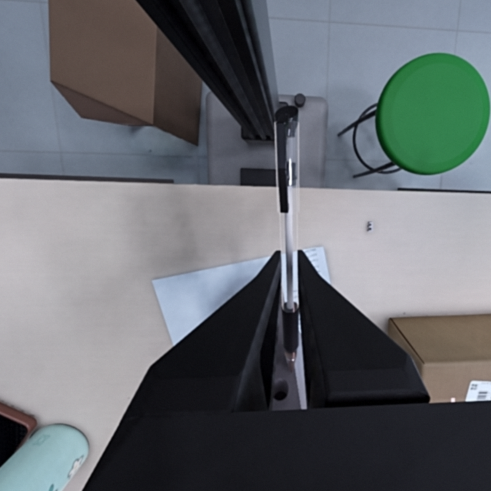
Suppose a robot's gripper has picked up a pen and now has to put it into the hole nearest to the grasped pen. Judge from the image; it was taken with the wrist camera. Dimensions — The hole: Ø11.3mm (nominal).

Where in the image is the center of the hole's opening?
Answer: [279, 389]

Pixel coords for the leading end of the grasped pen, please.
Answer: [291, 372]

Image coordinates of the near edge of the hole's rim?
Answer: [279, 400]

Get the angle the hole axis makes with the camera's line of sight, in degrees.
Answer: 20

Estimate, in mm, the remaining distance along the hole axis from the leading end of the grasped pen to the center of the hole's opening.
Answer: 1.4 mm

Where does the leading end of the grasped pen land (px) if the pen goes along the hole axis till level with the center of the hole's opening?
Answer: [291, 373]

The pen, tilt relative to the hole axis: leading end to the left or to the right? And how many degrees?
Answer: 1 deg right

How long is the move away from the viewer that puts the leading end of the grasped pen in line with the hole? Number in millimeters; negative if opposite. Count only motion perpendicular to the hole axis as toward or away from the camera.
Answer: -7.9

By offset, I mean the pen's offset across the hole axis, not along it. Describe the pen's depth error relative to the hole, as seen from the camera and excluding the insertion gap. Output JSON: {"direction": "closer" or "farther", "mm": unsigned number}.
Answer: {"direction": "farther", "mm": 7.9}

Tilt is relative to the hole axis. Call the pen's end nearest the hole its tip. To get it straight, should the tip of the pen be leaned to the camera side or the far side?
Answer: Lean it 13° to the far side.

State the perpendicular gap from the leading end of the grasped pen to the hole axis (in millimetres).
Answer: 11.1
